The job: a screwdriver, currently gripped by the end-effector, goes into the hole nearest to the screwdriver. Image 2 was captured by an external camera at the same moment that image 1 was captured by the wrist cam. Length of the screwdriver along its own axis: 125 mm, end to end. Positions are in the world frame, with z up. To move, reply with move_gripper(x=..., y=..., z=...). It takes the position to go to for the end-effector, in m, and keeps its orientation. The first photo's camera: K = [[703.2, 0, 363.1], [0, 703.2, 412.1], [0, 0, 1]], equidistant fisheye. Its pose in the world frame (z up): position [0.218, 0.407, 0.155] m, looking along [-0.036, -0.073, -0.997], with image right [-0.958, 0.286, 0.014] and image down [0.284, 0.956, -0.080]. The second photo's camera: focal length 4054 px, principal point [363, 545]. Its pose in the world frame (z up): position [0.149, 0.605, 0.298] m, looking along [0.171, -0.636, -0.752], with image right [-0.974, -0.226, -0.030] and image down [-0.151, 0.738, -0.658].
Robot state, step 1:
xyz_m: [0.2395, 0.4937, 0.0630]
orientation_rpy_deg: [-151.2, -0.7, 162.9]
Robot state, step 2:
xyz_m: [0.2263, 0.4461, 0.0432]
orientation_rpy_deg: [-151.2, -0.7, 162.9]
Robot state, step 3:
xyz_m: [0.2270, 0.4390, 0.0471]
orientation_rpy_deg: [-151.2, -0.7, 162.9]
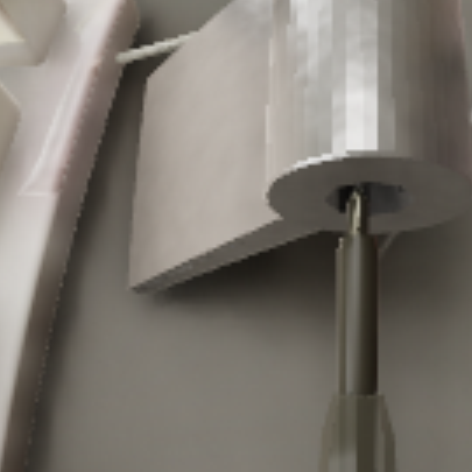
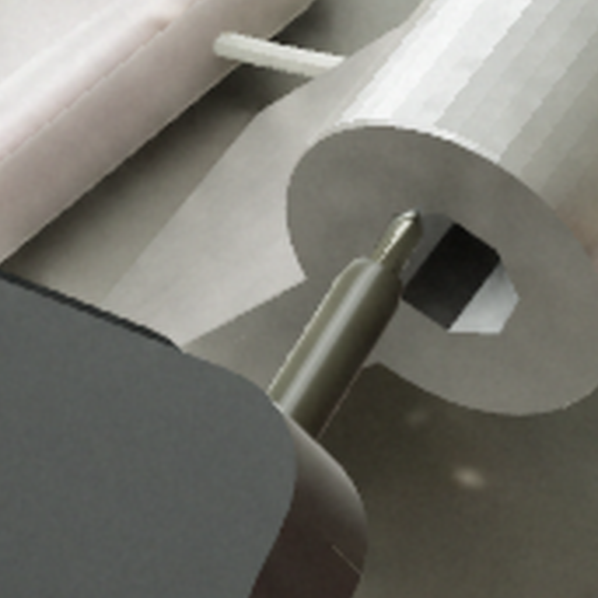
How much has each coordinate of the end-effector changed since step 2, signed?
[0.0007, -0.0071, 0.0039]
